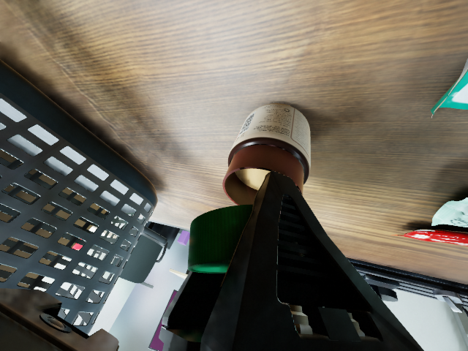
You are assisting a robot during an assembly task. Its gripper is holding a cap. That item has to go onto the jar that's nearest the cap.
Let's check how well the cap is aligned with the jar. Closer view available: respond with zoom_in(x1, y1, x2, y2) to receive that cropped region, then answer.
zoom_in(160, 120, 330, 290)
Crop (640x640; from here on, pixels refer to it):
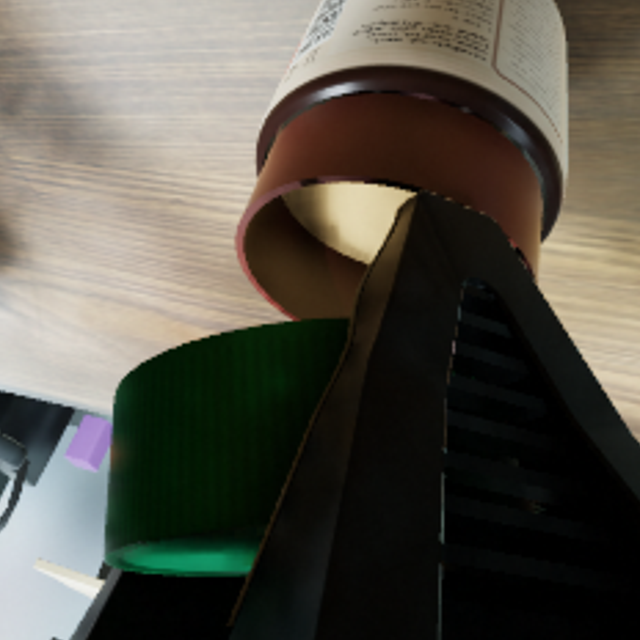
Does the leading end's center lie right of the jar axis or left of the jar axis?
left
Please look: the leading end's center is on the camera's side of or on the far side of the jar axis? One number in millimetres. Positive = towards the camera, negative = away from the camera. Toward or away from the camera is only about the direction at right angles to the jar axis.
-2.1
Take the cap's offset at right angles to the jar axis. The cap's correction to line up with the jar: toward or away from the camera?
Toward
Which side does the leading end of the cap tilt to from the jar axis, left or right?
left
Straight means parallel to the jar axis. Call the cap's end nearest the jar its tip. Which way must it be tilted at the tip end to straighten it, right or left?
right
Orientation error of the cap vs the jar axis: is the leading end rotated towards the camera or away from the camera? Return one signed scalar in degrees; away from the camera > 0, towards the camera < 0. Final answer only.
-4
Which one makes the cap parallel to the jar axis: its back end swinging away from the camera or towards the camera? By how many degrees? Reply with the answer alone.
4° towards
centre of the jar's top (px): (376, 281)
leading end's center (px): (312, 398)
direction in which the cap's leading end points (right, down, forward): [-0.06, -0.82, 0.57]
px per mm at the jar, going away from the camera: 2.8
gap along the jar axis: 26.3 mm
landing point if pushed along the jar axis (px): (345, 279)
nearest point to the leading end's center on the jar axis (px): (346, 404)
